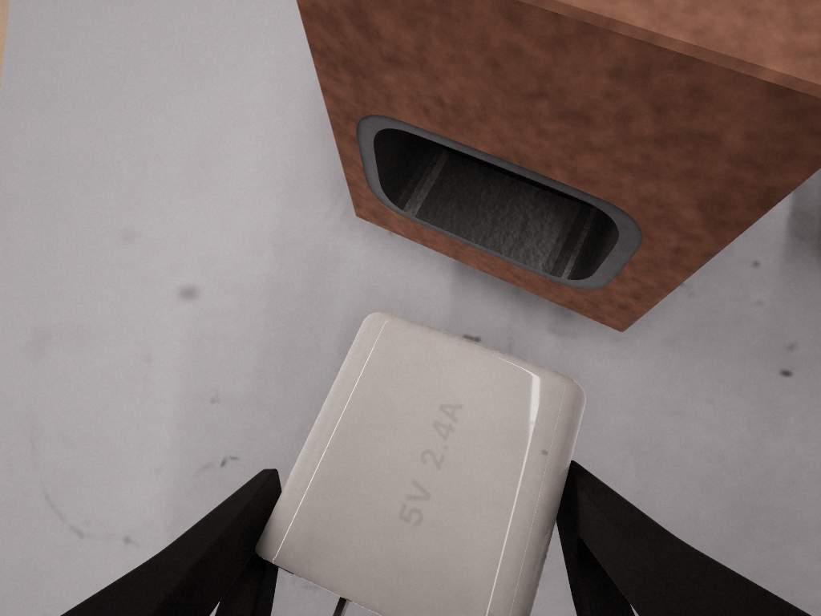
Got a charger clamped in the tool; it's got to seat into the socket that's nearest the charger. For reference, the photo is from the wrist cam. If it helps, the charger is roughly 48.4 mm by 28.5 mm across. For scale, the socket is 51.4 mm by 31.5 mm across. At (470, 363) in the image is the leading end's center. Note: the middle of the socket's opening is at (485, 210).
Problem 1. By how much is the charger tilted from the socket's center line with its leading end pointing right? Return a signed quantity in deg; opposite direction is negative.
-5
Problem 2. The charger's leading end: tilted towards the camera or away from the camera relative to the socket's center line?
away
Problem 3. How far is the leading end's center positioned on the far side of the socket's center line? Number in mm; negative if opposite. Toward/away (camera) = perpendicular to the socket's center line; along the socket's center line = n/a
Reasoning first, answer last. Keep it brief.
Leading end at (470, 363), socket at (485, 210)
Gap along the axis ≈ 26.5 mm
Pushed straight in, it lands at (517, 264)
Its miss has a component of 34.5 px away from the camera
Scale that way ≈ 2.17 px/mm
Offset = 34.5 / 2.17 = 15.9 mm
Answer: 15.9
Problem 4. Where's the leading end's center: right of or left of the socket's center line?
right
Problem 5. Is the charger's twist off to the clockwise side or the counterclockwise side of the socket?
counterclockwise
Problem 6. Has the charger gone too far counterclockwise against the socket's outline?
Yes
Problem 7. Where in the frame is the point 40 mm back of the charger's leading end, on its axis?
(401, 550)
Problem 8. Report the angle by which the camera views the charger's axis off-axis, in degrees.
70°
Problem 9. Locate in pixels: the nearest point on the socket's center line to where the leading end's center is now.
(428, 319)
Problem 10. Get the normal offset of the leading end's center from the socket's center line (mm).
19.6 mm
